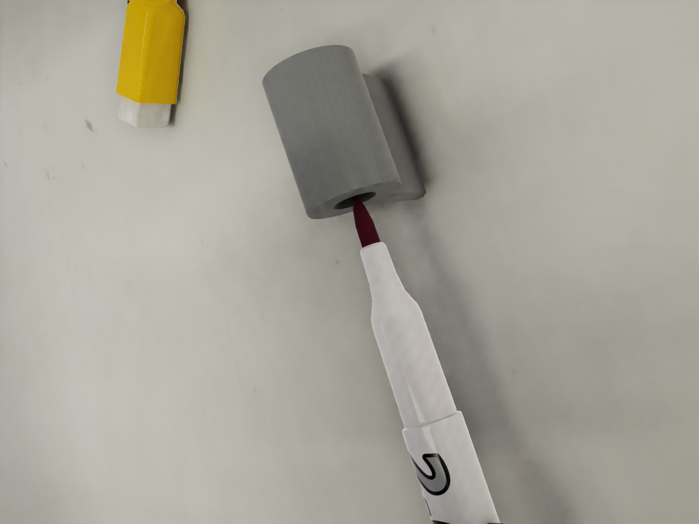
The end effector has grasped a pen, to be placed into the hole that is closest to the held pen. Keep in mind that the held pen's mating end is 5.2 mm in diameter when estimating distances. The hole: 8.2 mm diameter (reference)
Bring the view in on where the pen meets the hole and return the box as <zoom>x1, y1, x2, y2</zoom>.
<zoom>250, 150, 460, 360</zoom>
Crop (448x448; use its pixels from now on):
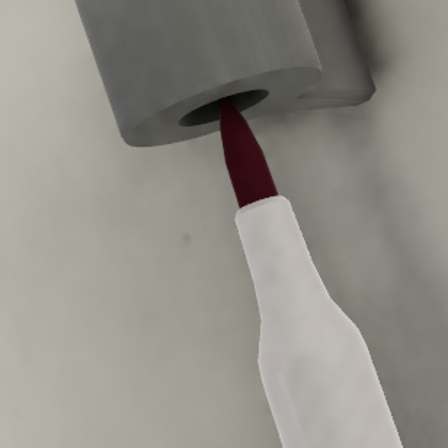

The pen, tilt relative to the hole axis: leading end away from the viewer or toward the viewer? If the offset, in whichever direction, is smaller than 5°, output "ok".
ok

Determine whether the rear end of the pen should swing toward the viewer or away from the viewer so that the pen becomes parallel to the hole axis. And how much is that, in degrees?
0°

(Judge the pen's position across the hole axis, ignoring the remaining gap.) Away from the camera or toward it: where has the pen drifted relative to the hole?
Toward it

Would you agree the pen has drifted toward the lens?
Yes
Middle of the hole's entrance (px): (223, 108)
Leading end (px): (224, 100)
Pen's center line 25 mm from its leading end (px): (323, 391)
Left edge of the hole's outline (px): (178, 124)
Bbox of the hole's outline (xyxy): [178, 89, 269, 126]
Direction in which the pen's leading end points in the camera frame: [-0.31, -0.94, 0.14]

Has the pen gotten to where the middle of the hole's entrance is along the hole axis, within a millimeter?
Yes
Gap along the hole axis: 0.5 mm
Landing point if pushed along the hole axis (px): (222, 94)
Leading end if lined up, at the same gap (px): (225, 113)
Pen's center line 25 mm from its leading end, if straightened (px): (326, 390)
